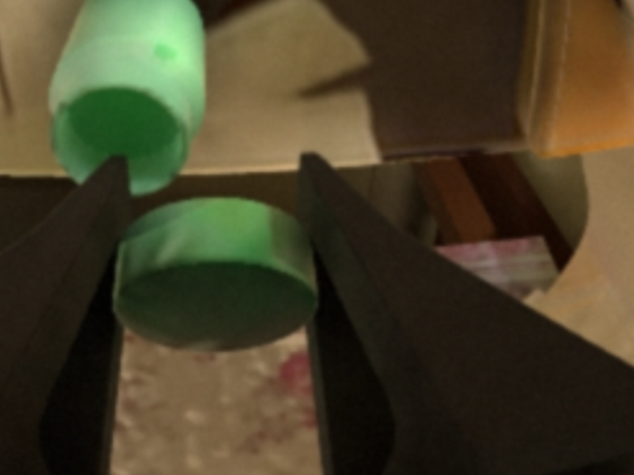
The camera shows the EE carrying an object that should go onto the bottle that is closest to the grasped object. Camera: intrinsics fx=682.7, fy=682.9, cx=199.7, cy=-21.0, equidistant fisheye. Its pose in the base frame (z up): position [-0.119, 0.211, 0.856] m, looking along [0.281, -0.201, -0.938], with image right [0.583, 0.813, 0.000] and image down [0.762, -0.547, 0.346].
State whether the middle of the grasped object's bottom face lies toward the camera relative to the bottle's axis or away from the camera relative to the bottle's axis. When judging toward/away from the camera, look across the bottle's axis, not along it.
away
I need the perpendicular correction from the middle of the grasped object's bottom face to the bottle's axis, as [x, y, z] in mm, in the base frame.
[-14.8, -9.5, 0.0]
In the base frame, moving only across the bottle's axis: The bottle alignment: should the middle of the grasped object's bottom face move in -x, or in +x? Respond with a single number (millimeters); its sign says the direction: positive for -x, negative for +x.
14.8
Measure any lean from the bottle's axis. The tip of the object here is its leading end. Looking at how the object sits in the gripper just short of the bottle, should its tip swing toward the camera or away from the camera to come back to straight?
Its tip should swing 14° away from the camera.
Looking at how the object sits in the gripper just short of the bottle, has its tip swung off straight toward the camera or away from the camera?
Its tip has swung 14° toward the camera.
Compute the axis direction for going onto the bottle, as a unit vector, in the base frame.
[0.00, 0.00, -1.00]
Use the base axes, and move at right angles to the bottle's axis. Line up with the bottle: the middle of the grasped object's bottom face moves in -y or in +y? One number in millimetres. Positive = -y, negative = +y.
9.5
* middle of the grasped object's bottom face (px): [214, 252]
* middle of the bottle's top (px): [118, 143]
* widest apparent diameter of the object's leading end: 191 px
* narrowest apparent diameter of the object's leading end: 101 px
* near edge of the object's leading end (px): [225, 195]
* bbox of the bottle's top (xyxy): [48, 81, 190, 199]
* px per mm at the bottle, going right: 5.7
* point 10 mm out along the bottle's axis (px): [112, 178]
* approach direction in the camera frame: [0.00, -0.35, 0.94]
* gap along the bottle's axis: 20.3 mm
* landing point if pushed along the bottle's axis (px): [212, 174]
